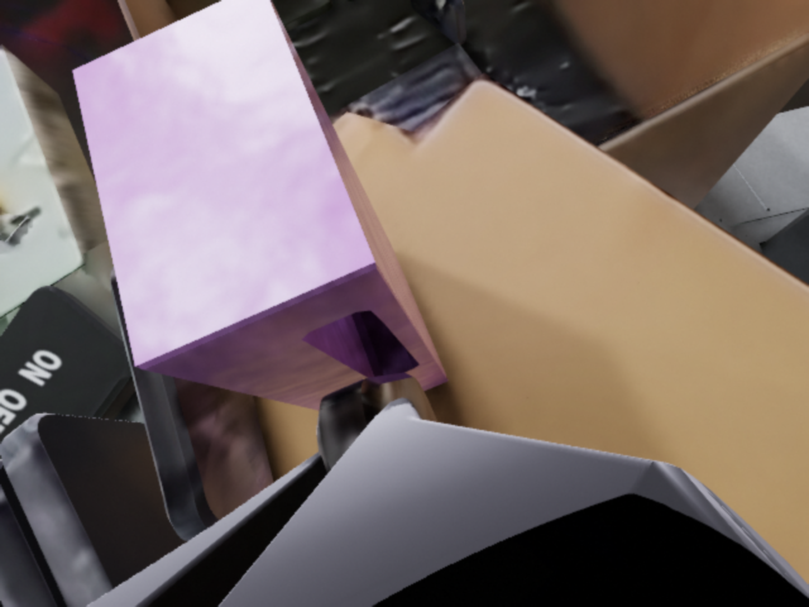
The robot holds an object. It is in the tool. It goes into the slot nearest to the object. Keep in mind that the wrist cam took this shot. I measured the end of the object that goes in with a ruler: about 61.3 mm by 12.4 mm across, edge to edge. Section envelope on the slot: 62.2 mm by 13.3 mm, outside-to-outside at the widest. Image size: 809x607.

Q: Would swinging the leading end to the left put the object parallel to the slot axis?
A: No
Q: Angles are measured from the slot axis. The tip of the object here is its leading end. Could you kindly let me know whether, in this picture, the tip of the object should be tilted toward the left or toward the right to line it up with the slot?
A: The tip should be tilted toward the right.
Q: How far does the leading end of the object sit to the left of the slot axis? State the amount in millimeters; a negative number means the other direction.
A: +3
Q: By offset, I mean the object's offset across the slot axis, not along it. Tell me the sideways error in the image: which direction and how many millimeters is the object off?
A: Left, 3 mm
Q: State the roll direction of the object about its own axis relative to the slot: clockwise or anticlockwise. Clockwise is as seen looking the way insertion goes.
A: Anticlockwise
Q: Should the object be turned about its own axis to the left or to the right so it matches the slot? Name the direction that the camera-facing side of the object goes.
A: Right
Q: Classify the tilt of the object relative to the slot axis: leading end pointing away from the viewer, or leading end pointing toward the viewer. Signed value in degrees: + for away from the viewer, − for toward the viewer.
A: -9
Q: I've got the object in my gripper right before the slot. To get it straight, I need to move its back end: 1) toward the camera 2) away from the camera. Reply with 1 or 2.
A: 1
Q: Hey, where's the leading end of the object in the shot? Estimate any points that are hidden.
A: (371,381)
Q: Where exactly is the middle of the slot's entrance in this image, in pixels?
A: (374,355)
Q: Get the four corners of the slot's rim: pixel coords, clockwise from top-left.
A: (297,337), (370,305), (420,365), (377,383)
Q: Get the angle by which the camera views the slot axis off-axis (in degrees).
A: 76
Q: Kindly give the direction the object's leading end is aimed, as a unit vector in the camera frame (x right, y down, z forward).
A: [-0.39, -0.91, 0.16]
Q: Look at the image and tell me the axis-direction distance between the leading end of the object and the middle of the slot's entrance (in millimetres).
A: 6
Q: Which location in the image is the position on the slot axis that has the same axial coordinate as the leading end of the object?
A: (383,378)
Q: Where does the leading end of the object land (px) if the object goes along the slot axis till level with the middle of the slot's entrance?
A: (362,357)
